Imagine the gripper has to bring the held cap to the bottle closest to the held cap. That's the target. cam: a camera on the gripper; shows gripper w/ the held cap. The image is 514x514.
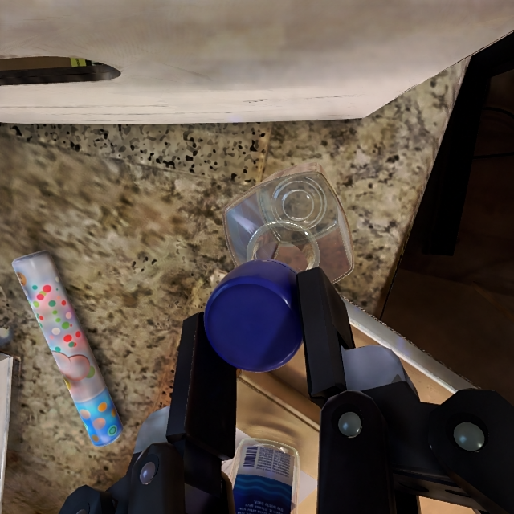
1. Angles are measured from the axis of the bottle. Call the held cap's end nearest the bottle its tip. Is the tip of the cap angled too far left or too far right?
Too far right
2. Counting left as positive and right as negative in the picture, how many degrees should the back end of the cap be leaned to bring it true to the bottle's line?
-6°
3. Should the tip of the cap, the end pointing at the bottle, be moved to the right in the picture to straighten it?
No
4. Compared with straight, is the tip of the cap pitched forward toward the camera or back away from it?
The tip is pitched back away from the camera.
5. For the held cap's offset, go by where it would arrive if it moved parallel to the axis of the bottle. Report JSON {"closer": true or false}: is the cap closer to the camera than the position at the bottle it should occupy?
{"closer": false}
